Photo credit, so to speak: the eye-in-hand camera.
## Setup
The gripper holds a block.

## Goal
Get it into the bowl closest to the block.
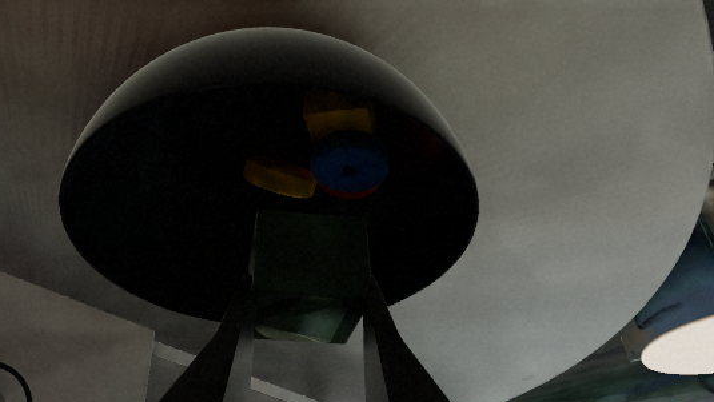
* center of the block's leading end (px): x=303, y=243
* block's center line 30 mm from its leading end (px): x=304, y=319
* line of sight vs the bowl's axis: 56°
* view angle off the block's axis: 58°
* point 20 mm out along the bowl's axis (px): x=269, y=282
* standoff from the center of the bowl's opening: 2.06 cm
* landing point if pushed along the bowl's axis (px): x=302, y=198
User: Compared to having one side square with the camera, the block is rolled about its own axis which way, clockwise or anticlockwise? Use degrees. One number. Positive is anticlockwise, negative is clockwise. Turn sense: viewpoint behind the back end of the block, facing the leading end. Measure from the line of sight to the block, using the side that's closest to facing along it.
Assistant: -9
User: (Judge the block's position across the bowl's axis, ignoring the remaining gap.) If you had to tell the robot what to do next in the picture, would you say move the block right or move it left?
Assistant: I'd say move it left.
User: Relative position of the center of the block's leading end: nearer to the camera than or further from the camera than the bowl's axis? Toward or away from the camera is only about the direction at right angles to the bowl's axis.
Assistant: nearer
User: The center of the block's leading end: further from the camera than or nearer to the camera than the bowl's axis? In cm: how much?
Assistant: nearer, 3.00 cm
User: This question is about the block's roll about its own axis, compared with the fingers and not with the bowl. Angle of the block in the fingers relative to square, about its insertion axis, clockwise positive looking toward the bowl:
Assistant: +10°
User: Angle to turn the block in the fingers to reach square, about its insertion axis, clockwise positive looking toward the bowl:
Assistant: -10°
